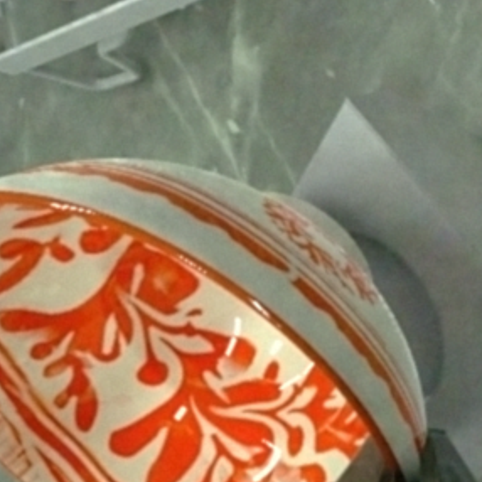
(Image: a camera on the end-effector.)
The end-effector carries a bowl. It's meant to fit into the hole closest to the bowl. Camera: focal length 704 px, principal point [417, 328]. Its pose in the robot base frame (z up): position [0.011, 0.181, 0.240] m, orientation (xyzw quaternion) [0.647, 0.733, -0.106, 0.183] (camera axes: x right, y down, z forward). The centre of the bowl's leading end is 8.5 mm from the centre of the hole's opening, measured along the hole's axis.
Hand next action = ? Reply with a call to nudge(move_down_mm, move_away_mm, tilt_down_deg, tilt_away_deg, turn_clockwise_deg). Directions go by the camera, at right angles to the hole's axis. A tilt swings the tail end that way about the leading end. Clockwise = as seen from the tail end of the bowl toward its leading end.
nudge(21.7, -5.7, -21, 5, 0)

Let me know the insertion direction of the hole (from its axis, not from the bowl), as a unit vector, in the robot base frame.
[-0.30, 0.20, -0.93]

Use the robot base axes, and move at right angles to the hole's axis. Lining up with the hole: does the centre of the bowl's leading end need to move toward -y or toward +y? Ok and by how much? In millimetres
+y, 15.2 mm

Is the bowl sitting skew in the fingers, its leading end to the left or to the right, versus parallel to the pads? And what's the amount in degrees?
right, 19°

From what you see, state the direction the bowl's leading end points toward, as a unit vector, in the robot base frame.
[-0.55, -0.06, -0.83]
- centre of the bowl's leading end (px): [292, 270]
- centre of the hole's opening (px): [361, 327]
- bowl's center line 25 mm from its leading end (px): [244, 328]
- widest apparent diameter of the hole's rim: 198 px
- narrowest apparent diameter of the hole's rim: 136 px
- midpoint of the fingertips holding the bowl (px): [408, 422]
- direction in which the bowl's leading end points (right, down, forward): [0.34, -0.62, 0.71]
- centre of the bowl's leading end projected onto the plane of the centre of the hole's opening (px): [314, 261]
